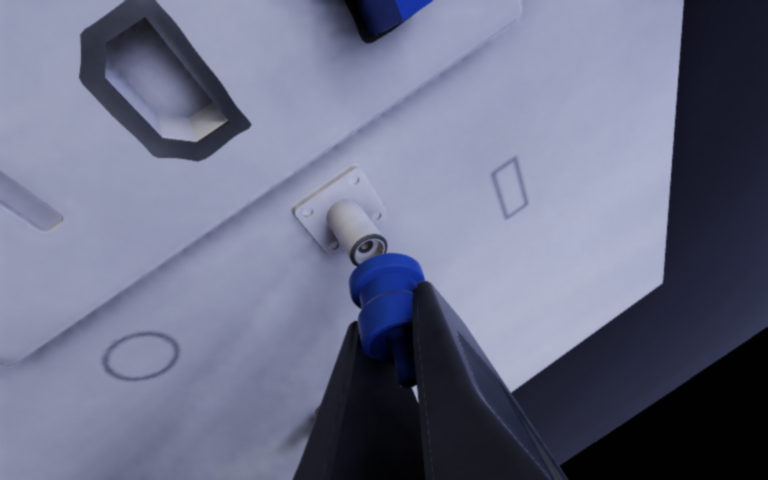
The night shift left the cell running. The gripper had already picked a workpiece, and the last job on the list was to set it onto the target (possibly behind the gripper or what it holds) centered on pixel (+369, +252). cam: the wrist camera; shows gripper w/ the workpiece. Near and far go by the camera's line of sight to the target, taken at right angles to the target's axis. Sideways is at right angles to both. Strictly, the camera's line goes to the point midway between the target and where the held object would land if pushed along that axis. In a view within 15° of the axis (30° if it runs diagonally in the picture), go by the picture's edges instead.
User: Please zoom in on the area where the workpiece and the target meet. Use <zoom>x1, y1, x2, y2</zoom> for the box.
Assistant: <zoom>220, 160, 490, 430</zoom>
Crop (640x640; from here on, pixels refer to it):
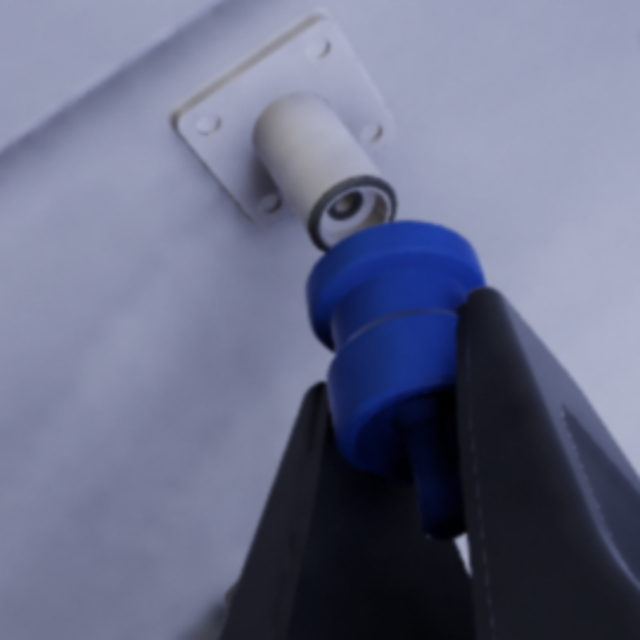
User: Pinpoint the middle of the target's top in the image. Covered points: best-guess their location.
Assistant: (355, 219)
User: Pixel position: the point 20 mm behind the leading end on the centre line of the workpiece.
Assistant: (444, 504)
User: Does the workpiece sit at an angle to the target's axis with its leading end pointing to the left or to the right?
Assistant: Right
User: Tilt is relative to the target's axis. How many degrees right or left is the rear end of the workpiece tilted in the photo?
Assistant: 16.1° left.
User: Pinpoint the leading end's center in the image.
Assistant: (392, 279)
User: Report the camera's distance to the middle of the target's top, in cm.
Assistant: 9.4 cm
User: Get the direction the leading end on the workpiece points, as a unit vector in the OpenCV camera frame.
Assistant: [-0.17, -0.68, 0.71]
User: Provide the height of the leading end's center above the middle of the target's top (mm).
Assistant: 10.1 mm
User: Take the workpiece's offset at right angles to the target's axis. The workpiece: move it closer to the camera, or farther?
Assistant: Farther
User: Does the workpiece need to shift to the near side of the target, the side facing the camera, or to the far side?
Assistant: far
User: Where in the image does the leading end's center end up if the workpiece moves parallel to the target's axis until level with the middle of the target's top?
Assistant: (342, 206)
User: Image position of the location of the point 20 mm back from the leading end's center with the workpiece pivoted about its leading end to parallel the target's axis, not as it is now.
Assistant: (521, 467)
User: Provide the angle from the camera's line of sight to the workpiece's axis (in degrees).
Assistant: 49.4°
